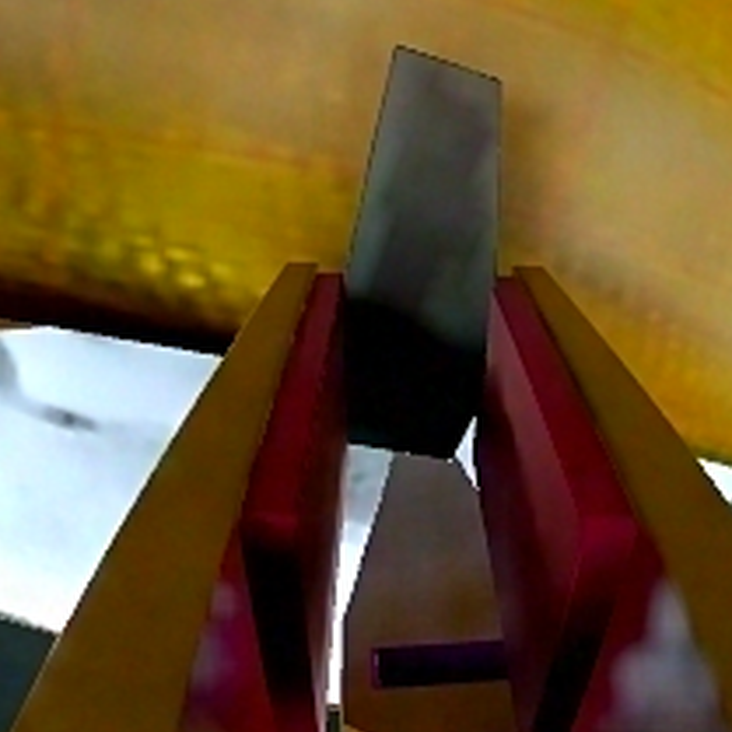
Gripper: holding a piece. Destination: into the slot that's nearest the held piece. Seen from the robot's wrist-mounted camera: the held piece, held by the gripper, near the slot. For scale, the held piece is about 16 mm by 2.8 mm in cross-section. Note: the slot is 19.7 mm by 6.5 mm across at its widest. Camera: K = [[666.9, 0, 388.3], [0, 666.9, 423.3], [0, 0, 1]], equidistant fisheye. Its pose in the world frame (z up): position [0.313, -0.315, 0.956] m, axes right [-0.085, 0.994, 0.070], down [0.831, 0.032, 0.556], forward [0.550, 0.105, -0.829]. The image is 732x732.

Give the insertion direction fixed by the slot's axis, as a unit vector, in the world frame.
[0.99, 0.12, 0.00]
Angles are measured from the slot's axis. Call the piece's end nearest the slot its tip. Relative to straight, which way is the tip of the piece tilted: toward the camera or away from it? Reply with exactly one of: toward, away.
toward
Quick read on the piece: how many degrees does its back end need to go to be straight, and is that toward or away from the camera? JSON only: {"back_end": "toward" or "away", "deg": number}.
{"back_end": "toward", "deg": 5}
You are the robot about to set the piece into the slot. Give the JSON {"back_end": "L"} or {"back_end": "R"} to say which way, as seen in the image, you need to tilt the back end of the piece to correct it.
{"back_end": "L"}
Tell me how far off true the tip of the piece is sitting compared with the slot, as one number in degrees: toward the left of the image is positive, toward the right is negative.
4°
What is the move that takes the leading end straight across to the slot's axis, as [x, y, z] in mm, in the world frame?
[-0.5, 4.2, 8.9]
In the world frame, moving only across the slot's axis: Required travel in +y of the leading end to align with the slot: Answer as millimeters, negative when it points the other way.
4.2
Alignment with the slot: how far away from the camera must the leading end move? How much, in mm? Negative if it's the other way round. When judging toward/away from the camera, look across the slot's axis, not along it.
-8.2
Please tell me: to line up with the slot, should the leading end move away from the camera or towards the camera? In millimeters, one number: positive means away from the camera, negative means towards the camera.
-8.2
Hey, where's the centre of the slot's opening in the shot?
(451, 663)
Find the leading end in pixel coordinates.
(411, 454)
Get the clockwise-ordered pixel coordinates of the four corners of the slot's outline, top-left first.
(377, 648), (520, 638), (528, 676), (378, 687)
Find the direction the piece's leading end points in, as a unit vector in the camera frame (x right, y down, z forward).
[-0.04, 0.87, 0.50]
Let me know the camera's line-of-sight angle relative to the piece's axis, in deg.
58
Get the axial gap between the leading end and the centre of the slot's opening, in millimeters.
28.7
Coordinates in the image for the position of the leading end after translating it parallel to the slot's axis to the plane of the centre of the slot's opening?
(413, 616)
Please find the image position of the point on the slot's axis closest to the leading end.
(460, 502)
